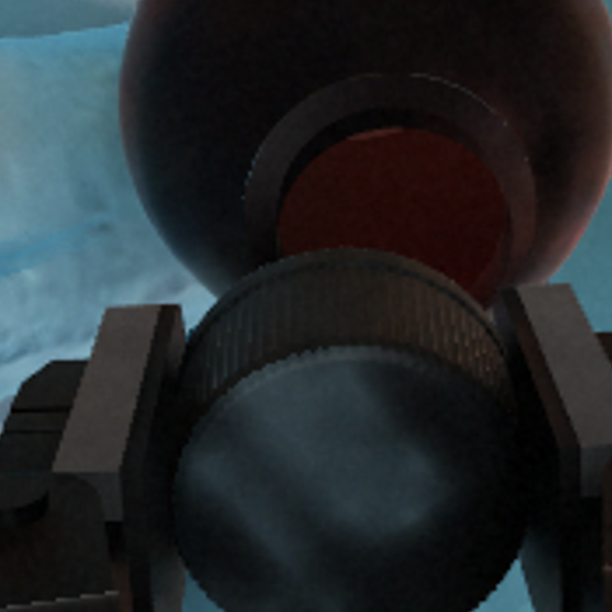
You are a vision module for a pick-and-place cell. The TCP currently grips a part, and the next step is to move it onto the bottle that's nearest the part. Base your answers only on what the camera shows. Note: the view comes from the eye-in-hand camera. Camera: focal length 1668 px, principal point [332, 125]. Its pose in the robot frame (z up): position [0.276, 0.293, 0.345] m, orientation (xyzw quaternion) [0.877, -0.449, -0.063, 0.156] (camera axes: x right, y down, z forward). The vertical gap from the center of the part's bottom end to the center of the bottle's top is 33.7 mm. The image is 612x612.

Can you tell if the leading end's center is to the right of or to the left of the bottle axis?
left
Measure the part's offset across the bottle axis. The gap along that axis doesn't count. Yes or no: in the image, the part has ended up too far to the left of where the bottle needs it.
Yes
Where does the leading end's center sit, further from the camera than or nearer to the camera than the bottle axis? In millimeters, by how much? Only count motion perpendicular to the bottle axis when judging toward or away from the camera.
further, 3.7 mm
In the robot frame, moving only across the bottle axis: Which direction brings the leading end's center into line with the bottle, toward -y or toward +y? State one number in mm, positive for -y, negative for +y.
2.4
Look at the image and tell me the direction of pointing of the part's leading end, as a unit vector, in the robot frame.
[0.01, 0.00, -1.00]
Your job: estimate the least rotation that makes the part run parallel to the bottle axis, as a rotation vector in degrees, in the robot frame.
[0, 1, 0]
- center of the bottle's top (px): [390, 214]
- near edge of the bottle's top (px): [374, 74]
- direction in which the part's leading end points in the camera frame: [-0.02, -0.34, 0.94]
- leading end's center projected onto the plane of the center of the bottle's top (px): [333, 252]
